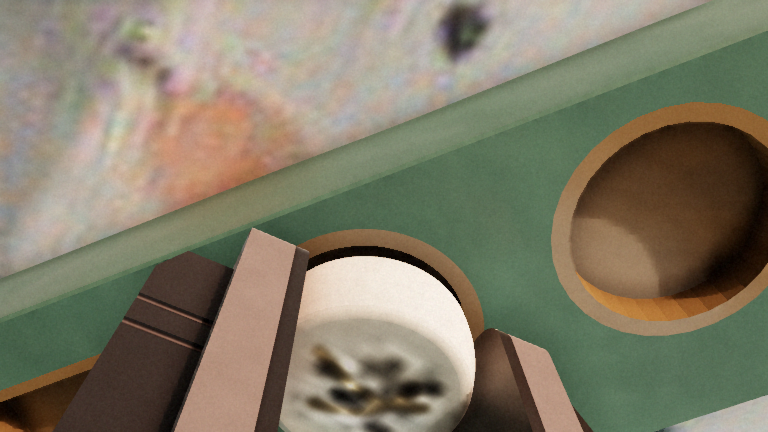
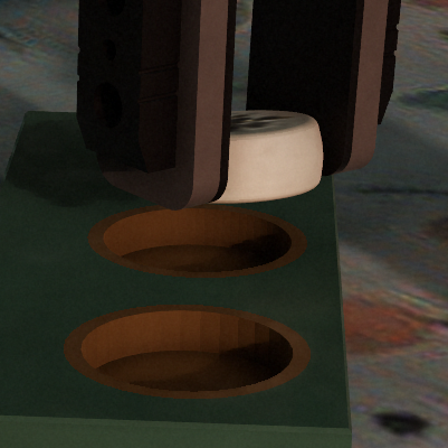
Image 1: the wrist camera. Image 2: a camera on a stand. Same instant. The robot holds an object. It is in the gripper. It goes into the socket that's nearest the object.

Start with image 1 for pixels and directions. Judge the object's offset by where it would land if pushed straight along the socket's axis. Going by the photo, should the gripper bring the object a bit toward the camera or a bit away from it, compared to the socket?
A bit away from the camera, 7.1 mm.
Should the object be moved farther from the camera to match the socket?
Yes
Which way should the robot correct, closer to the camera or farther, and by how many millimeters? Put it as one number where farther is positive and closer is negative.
+7.1 mm
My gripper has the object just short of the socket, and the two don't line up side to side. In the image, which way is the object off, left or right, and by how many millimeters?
Right, 0.8 mm
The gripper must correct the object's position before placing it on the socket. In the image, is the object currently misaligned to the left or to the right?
To the right
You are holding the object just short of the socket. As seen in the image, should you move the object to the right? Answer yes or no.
No
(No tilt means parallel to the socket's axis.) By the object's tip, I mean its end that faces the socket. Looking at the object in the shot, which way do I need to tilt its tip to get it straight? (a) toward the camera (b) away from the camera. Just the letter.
b
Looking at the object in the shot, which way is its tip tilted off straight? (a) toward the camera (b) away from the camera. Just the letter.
a
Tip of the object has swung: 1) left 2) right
2
